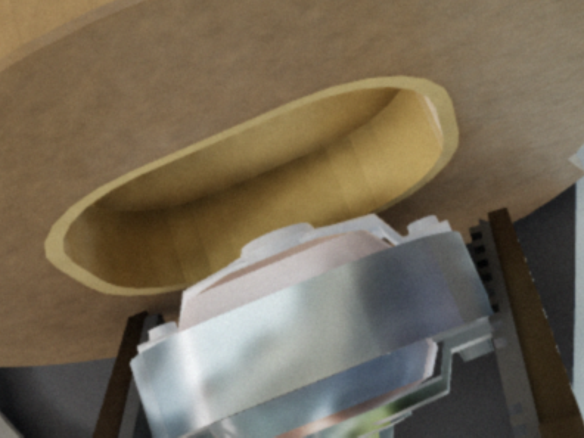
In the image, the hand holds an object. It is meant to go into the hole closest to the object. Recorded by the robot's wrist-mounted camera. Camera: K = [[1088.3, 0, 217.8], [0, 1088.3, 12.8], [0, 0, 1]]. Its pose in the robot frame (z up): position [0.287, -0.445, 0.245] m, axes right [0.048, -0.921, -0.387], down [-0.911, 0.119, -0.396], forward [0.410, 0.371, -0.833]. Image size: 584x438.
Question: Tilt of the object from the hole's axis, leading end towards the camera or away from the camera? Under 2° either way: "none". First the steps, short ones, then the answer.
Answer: If it were straight, the object would be seen about 71° from end-on
It's seen about 81° from end-on
Its rear end leans 81 - 71 = 10° away from the camera, so its leading end points towards the camera
=> Towards

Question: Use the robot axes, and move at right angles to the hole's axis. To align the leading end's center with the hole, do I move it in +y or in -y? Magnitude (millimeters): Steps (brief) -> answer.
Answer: Move right ≈ 0.0 mm, along [0.36, -0.90, -0.25]
Move away from the camera ≈ -15.6 mm, along [-0.09, 0.23, -0.97]
y: 0.0 × -0.9 + -15.6 × 0.23 = -3.6 mm
=> -y, 3.6 mm

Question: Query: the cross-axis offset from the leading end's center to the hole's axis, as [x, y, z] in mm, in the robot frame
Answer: [1.4, -3.6, 15.1]

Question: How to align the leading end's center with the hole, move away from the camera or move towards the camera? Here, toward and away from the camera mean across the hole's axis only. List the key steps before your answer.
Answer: Leading end at [275, 236], hole at [261, 198]
Gap along the axis ≈ 1.6 mm
Pushed straight in, it lands at [272, 228]
Its miss has a component of 32.0 px away from the camera
Scale that way ≈ 2.05 px/mm
Offset = 32.0 / 2.05 = 15.6 mm
=> Towards

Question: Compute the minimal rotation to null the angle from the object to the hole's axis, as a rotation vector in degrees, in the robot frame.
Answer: [-4, 9, 1]

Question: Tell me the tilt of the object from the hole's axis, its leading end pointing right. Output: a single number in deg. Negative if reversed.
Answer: -1

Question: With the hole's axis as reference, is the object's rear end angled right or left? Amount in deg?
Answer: Right, 1°

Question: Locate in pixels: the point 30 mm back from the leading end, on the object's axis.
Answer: [338, 403]

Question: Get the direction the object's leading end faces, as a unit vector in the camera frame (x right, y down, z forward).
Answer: [-0.34, -0.87, 0.36]

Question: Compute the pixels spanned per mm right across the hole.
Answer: 6.0

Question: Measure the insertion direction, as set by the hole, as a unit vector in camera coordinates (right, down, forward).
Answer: [-0.30, -0.80, 0.52]

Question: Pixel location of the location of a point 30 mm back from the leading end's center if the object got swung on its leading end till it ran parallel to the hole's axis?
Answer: [334, 401]

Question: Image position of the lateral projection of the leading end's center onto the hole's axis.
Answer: [264, 207]
